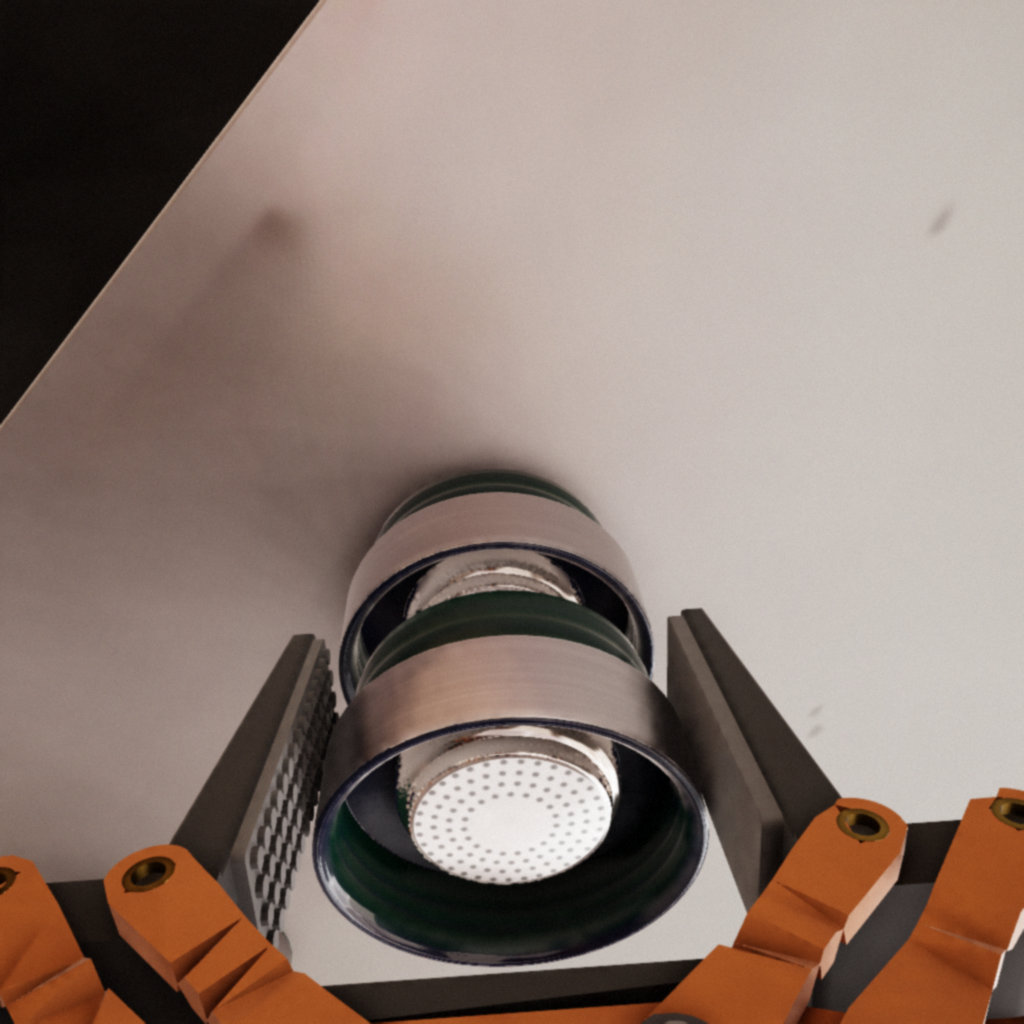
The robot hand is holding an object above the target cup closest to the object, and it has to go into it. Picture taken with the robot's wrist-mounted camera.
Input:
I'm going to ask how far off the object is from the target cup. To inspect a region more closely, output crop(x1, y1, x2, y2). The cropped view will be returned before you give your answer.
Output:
crop(250, 440, 770, 960)
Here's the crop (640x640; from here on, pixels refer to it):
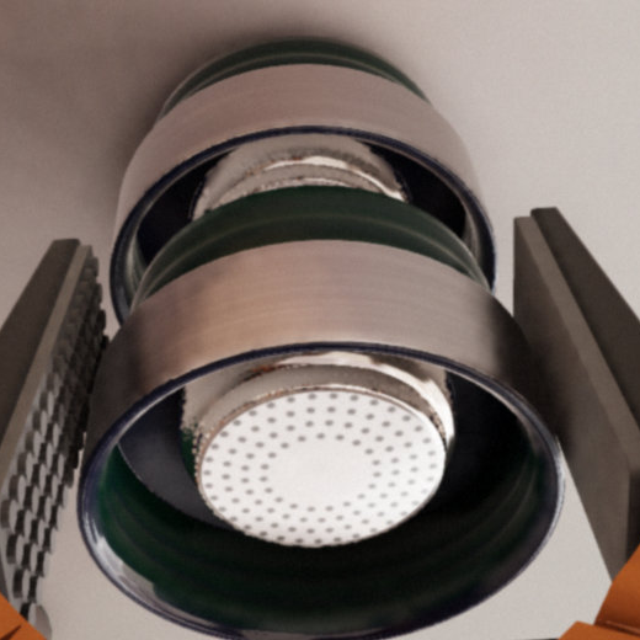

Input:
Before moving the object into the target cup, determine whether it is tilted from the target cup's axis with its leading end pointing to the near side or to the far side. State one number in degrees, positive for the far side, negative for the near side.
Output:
-1

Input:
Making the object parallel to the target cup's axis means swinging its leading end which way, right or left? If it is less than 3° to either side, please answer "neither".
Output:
neither
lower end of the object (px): [311, 322]
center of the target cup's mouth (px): [305, 286]
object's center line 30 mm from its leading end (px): [320, 472]
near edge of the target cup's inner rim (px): [294, 134]
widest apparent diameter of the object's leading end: 354 px
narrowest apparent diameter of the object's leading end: 253 px
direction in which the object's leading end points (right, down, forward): [-0.05, -0.55, 0.83]
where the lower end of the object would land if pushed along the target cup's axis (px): [309, 287]
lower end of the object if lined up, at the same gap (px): [308, 321]
